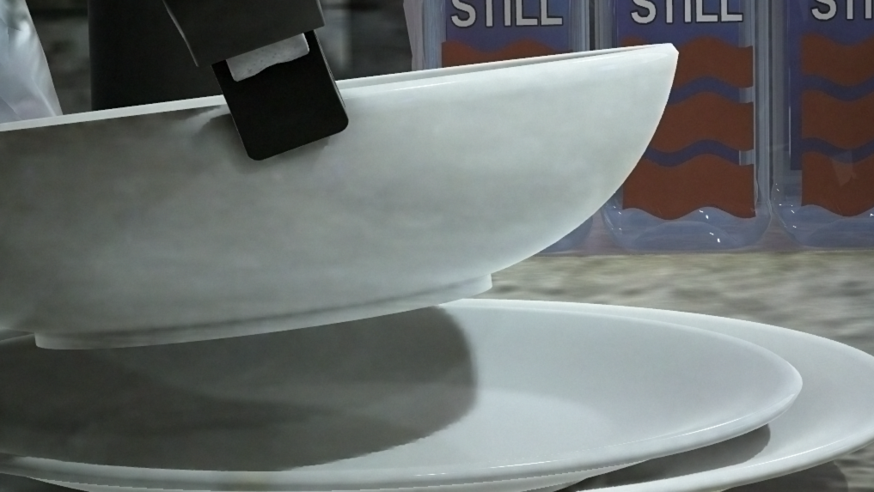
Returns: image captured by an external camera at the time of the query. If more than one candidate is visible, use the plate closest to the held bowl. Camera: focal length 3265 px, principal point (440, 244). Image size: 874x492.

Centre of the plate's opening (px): (336, 377)
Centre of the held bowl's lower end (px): (264, 313)
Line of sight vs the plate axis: 79.7 degrees
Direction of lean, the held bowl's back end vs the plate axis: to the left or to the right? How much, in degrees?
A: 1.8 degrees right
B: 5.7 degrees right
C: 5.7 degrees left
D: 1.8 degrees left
C
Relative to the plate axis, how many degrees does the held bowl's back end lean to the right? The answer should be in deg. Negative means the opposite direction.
-5.7
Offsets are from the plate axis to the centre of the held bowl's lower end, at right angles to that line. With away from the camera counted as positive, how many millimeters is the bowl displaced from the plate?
15 mm
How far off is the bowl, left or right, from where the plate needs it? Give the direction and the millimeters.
16 mm left
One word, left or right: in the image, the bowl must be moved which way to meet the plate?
right
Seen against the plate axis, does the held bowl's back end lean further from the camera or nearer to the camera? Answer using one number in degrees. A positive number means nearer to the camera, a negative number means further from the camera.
-4.6
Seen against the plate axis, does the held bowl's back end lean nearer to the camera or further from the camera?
Further
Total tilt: 7.3 degrees
